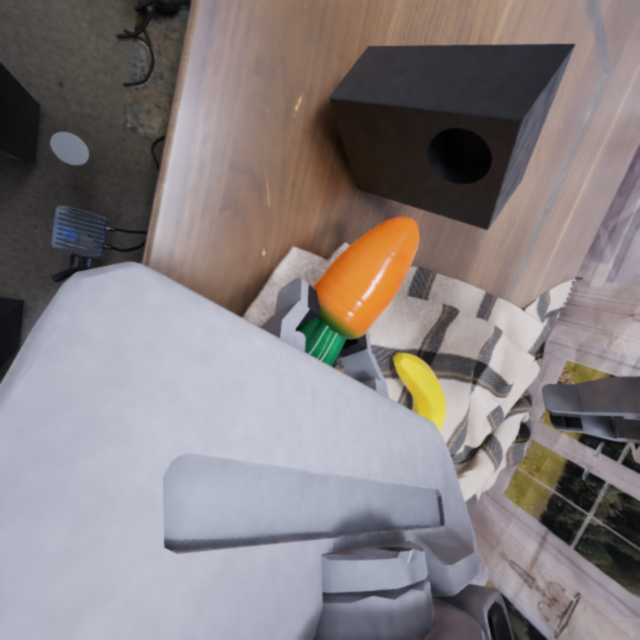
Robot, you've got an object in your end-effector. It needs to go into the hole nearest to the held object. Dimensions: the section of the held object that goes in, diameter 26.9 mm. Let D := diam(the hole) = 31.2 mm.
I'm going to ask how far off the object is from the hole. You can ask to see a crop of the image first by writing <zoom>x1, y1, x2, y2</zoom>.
<zoom>230, 0, 610, 380</zoom>
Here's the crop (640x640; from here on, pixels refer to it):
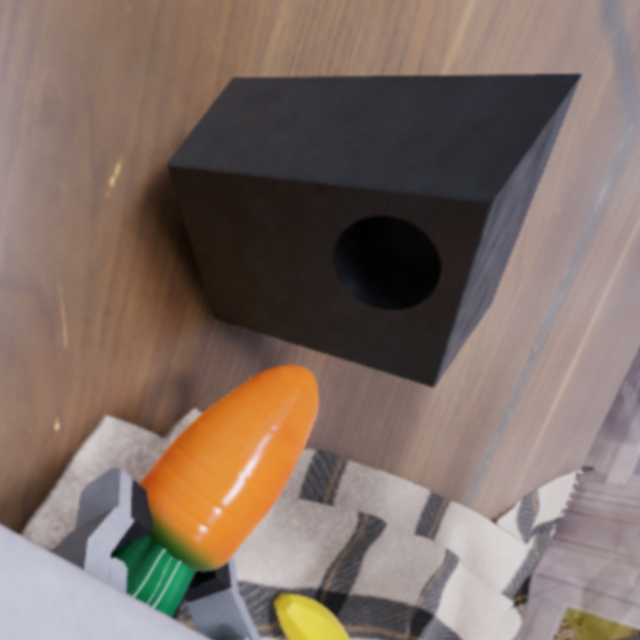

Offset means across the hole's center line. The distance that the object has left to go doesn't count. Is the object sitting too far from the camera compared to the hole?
Yes

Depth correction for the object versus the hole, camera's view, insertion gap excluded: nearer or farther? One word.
nearer

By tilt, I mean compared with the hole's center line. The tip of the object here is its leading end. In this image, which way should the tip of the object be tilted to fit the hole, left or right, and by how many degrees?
Left, 4 degrees

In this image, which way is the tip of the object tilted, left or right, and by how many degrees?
Right, 4 degrees

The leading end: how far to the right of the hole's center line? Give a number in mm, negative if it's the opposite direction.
-0.4

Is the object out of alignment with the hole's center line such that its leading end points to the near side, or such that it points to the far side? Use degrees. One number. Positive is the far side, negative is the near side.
-11

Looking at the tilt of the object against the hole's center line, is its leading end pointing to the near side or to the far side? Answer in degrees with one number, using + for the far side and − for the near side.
-11
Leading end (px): (307, 371)
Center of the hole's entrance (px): (383, 267)
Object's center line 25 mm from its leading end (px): (255, 433)
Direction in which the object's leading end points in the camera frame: [0.63, -0.77, -0.12]
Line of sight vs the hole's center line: 48°
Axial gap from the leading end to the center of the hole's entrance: 29.7 mm
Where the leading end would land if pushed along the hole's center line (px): (359, 298)
